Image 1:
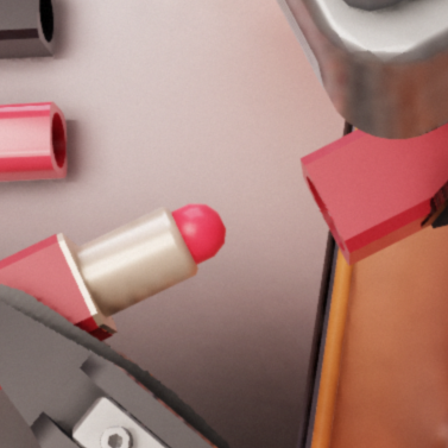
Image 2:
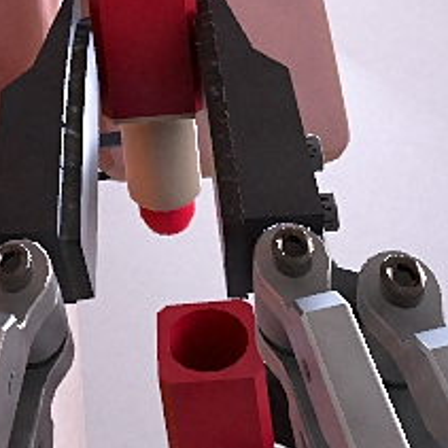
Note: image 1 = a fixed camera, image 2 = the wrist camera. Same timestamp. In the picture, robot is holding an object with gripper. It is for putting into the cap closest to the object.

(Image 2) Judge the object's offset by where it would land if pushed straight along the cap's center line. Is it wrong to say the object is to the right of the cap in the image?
Yes
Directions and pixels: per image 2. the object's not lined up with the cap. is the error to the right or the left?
to the left
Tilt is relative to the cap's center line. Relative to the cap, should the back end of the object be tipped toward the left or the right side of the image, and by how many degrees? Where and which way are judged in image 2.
Toward the left side, 2 degrees
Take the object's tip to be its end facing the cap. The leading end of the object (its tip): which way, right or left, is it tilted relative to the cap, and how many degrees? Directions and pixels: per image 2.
Left, 2°
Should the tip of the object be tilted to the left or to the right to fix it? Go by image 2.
The tip should be tilted to the right.
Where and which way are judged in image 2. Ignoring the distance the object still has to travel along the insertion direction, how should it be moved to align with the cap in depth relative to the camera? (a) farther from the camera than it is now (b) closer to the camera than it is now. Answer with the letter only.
b
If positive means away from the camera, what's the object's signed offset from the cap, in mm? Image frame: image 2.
+9.5 mm
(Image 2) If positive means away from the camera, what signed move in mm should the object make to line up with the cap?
-9.5 mm
